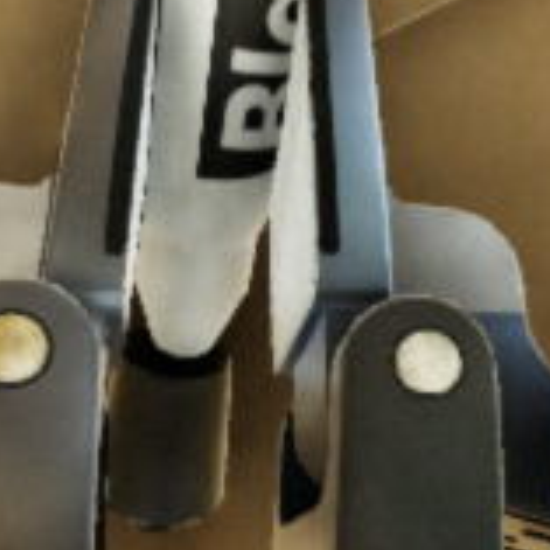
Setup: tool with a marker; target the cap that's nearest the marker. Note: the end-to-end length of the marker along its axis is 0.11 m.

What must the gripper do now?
Swing the marker's back end 14° away from the camera, pivoting on its leading end. Move the marker 1 mm left. Then slide it straight in.
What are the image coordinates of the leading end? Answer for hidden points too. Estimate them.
(183, 336)
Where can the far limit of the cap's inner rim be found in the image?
(177, 329)
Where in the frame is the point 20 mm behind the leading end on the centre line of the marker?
(199, 207)
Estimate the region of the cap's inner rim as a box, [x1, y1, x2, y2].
[119, 328, 229, 380]
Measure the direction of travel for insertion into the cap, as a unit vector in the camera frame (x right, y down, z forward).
[-0.12, 0.98, 0.15]
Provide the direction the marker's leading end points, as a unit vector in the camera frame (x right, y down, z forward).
[-0.10, 0.92, 0.38]
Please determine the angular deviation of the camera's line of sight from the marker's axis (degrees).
50
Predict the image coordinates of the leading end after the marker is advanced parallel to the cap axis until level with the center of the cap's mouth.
(181, 354)
